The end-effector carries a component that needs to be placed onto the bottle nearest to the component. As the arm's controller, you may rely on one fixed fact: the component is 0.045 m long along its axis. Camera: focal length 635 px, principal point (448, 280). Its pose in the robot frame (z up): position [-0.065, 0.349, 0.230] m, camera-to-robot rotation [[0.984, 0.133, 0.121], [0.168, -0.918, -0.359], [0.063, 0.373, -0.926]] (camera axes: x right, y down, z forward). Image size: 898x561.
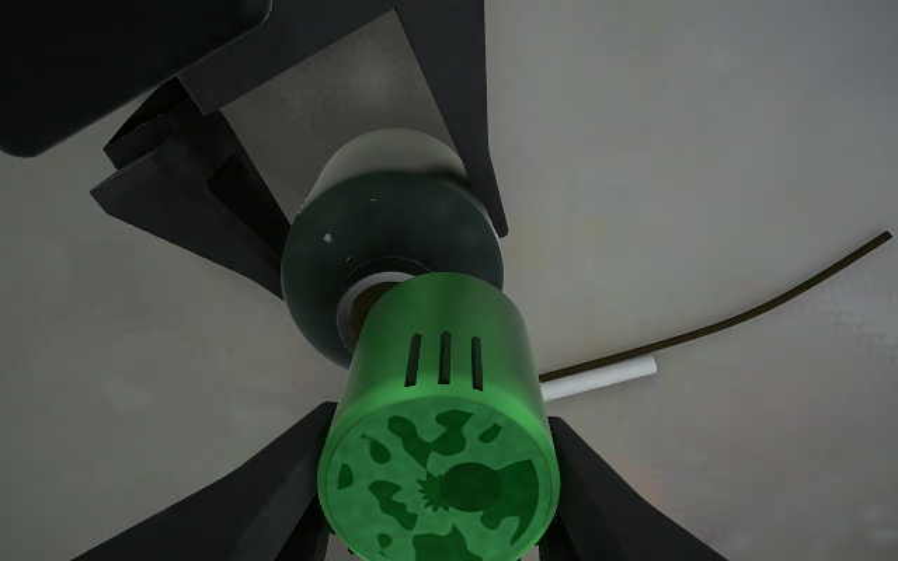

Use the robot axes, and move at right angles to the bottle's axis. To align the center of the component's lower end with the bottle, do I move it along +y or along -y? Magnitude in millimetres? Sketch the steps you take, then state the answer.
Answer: Move right ≈ -11.7 mm, along [0.98, 0.18, 0.00]
Move farther from the camera ≈ -0.8 mm, along [0.18, -0.98, 0.00]
y: -11.7 × 0.18 + -0.8 × -0.98 = -1.3 mm
So: -y, 1.3 mm

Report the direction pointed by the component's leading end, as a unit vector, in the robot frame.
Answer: [0.08, 0.01, -1.00]

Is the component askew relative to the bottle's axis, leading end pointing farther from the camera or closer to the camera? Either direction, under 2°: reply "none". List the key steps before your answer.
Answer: Leading end at (444, 350)
30 mm back along its center line: (441, 433)
If it were straight, that would be at (454, 433)
The difference has a component of 0.3 px closer to the camera
At about 4.88 px/mm, that's 0.3 / 4.88 = 0.1 mm
Its tail end leans asin(0.1 / 30) = 0° that way
So: none

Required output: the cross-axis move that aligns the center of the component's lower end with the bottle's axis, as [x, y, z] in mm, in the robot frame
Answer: [-11.6, -1.3, 0.0]

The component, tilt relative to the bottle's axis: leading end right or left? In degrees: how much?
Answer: right, 5°

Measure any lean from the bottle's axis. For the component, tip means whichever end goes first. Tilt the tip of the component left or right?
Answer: Left

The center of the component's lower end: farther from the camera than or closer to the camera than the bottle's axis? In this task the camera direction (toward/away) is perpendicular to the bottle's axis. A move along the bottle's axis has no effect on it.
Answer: farther

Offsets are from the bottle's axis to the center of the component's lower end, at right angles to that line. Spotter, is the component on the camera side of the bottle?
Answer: No

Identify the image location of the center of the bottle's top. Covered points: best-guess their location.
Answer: (391, 324)

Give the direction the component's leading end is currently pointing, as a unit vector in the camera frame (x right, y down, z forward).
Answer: [0.02, -0.37, 0.93]

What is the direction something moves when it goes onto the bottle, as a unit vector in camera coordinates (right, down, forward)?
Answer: [-0.06, -0.37, 0.93]

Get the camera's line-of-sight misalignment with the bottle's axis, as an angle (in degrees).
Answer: 26°

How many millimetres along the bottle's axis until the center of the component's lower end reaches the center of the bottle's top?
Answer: 12.3 mm

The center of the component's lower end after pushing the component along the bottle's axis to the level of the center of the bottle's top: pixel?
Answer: (441, 325)

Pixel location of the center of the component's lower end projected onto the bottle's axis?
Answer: (390, 349)
